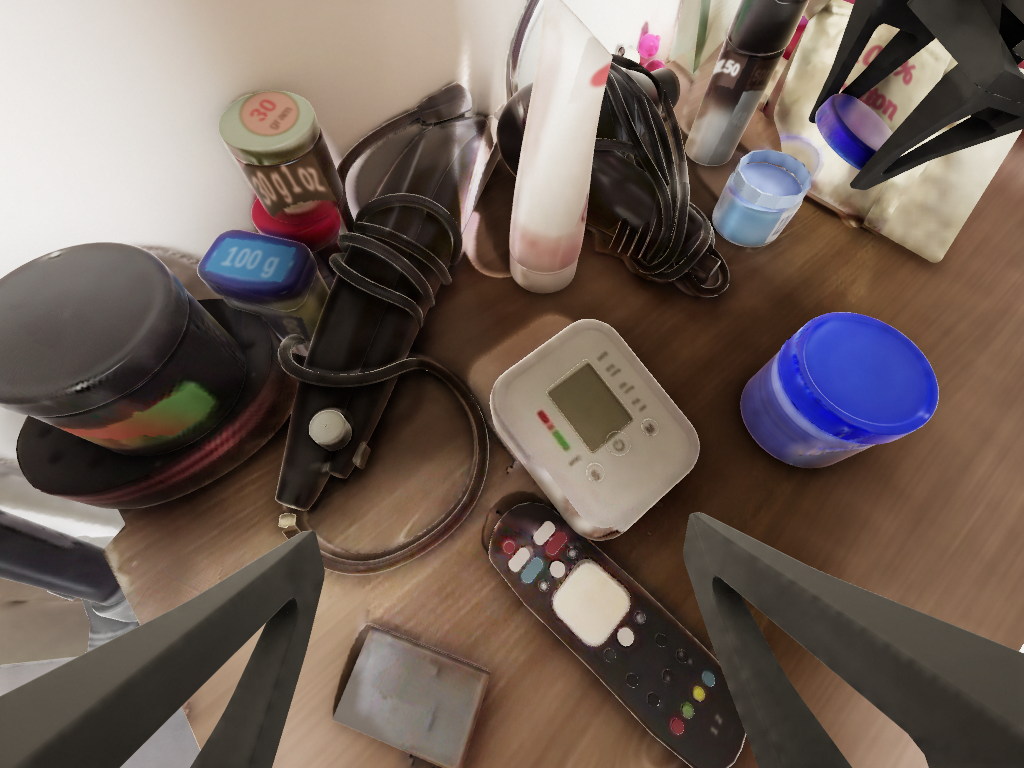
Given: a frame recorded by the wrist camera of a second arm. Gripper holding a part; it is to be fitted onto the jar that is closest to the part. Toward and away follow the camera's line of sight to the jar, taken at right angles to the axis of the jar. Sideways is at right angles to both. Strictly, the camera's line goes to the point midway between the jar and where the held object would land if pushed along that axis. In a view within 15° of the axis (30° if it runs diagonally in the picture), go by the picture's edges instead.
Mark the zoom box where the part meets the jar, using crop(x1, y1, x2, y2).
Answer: crop(650, 60, 930, 340)
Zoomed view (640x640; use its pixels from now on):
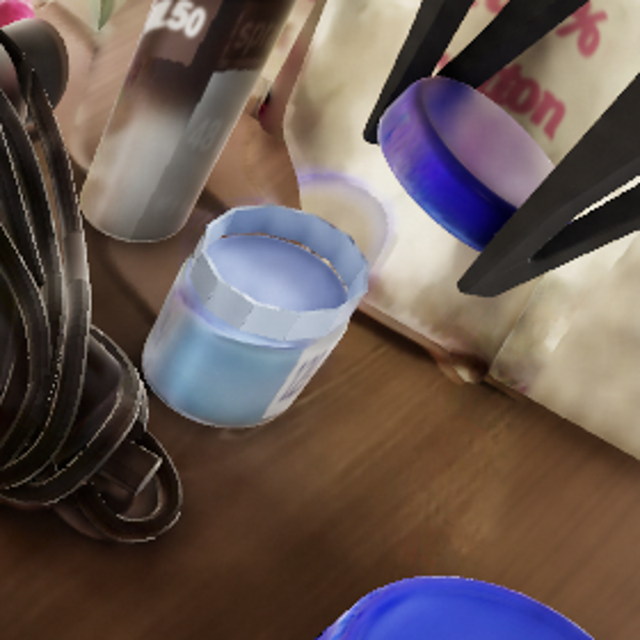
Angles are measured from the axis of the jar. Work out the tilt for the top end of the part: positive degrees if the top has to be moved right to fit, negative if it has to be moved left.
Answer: -16°
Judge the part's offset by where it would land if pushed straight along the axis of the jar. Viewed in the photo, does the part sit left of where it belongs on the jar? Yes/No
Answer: No
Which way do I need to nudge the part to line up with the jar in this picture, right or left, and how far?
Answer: Left, 30.1 mm
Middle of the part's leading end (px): (452,189)
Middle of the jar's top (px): (285,257)
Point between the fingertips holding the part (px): (421,215)
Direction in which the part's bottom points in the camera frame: [-0.33, 0.41, 0.85]
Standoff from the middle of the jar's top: 34.8 mm
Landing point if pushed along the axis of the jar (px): (379,290)
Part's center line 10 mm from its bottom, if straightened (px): (476,156)
